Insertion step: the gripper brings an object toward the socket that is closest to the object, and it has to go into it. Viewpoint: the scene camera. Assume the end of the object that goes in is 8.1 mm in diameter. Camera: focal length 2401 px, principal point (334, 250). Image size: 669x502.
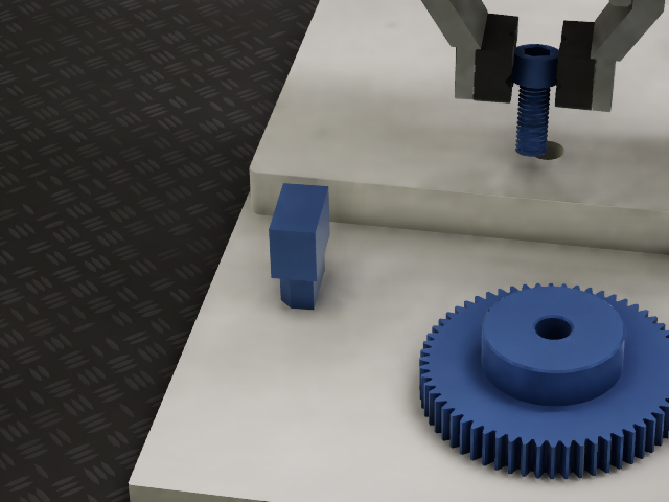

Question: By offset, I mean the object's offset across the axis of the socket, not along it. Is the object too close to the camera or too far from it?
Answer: Too close

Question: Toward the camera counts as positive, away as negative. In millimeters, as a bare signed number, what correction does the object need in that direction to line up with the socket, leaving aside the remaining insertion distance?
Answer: -6.9

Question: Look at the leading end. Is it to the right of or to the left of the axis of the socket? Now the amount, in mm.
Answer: 4.3 mm left

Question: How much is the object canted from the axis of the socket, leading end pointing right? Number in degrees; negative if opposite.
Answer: -2

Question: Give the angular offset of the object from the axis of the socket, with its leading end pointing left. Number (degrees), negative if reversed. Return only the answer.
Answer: 2

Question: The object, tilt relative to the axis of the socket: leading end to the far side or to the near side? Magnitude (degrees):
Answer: 11° to the near side

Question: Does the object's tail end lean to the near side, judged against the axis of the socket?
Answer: no
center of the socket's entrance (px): (547, 150)
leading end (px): (530, 151)
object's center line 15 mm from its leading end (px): (534, 97)
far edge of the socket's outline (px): (547, 140)
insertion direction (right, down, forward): [0.02, 0.81, 0.58]
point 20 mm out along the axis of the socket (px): (549, 85)
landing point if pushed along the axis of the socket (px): (530, 164)
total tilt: 11°
